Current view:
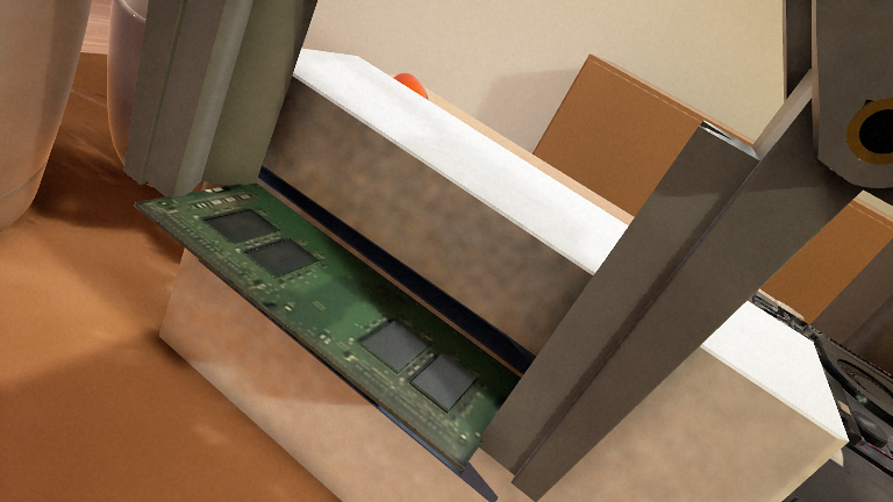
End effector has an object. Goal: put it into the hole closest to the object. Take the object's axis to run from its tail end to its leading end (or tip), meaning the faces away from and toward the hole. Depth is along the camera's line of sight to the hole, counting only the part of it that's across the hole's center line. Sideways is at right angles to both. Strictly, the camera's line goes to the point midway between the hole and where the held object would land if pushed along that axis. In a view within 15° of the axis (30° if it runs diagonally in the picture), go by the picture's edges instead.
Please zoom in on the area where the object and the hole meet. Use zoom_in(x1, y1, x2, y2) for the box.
zoom_in(210, 30, 640, 460)
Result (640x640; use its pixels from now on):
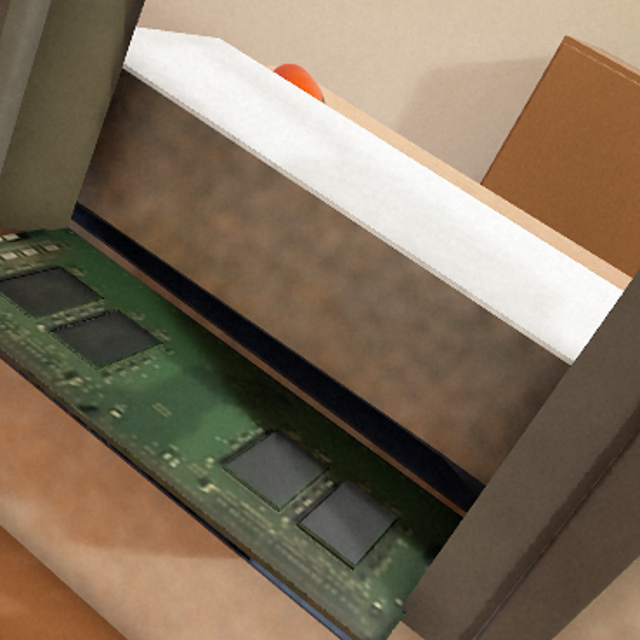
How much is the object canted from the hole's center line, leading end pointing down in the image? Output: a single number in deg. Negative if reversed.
-1
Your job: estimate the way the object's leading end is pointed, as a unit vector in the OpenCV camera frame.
[0.43, -0.23, 0.87]
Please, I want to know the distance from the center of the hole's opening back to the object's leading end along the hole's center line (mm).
3 mm
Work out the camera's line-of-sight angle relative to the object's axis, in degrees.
36°
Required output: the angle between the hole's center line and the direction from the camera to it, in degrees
35°
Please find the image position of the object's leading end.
[251, 364]
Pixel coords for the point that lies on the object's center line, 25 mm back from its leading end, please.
[129, 426]
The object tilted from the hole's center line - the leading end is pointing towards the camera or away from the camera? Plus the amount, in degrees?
0°
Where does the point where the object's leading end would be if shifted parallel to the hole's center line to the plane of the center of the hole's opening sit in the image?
[262, 359]
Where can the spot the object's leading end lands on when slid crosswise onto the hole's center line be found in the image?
[252, 347]
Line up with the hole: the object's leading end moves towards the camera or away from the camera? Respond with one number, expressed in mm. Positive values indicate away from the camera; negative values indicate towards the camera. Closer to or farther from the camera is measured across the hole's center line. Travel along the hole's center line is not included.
-1
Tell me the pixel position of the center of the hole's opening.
[263, 342]
